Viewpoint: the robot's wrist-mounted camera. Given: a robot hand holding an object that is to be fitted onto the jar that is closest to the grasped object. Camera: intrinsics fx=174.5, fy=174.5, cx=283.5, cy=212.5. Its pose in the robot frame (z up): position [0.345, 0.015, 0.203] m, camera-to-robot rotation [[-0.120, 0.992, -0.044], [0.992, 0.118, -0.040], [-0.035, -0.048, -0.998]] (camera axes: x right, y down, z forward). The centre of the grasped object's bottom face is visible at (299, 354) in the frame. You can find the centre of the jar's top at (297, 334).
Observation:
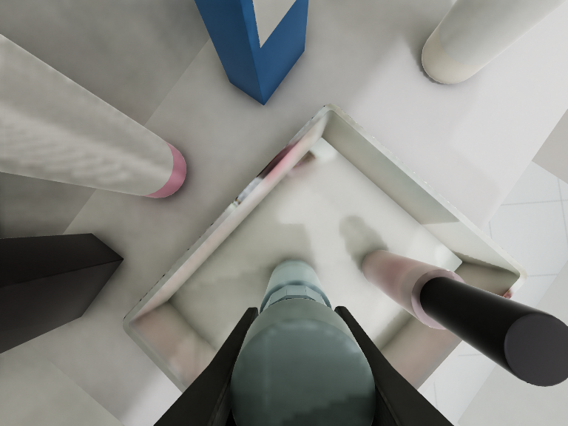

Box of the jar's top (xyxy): [258, 294, 335, 374]
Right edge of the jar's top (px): (336, 332)
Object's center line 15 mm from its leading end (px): (302, 394)
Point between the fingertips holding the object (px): (296, 314)
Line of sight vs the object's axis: 36°
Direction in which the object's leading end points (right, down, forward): [0.03, 0.05, 1.00]
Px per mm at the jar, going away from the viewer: 2.3
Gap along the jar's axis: 15.3 mm
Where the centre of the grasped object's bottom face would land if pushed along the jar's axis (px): (297, 329)
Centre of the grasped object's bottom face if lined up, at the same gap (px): (298, 361)
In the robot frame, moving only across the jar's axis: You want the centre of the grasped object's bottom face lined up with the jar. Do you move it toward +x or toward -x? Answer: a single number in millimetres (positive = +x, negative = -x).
+2.4
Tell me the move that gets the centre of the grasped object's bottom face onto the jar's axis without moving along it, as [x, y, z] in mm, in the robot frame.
[2.4, 0.1, 0.0]
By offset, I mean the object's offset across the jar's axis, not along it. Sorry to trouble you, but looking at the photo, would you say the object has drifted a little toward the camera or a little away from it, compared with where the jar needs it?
toward
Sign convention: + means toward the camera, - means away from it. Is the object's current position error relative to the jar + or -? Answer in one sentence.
The error is +.
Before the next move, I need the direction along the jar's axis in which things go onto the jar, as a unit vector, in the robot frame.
[0.00, 0.00, -1.00]
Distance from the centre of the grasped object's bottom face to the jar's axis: 2.4 mm
